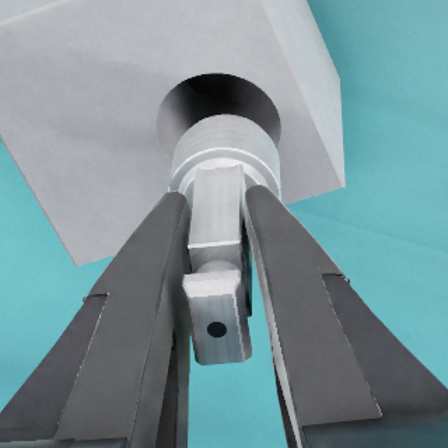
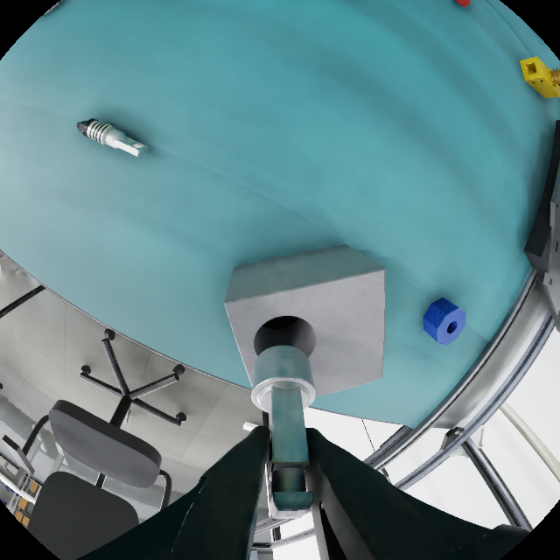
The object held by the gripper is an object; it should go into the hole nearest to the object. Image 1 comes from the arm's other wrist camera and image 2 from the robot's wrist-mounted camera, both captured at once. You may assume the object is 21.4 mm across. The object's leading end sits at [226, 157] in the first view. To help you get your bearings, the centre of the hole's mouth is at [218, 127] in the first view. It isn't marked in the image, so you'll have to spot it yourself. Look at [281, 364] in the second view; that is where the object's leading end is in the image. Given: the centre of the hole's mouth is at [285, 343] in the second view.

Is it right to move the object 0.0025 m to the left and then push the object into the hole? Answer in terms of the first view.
No. Swing the object's rear end 6.0° away from the viewer, pivoting on its leading end. Then make that move, and guide it straight in.
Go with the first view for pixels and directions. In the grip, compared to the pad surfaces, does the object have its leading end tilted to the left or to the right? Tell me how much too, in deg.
Right, 1.4°
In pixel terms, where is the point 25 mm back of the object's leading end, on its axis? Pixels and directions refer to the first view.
[222, 222]
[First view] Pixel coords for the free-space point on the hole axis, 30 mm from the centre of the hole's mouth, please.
[205, 212]
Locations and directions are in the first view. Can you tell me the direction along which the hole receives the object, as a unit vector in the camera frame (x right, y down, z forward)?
[0.08, -0.44, 0.89]
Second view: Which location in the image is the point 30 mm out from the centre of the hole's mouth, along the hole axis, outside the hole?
[296, 394]
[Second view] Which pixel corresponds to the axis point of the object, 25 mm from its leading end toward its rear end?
[284, 418]
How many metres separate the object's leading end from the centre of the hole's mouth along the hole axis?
0.0130 m
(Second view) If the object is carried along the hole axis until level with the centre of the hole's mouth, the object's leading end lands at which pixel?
[278, 344]
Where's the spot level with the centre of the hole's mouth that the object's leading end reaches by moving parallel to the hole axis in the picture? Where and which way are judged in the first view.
[230, 123]
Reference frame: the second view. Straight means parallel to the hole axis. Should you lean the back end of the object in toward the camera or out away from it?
toward
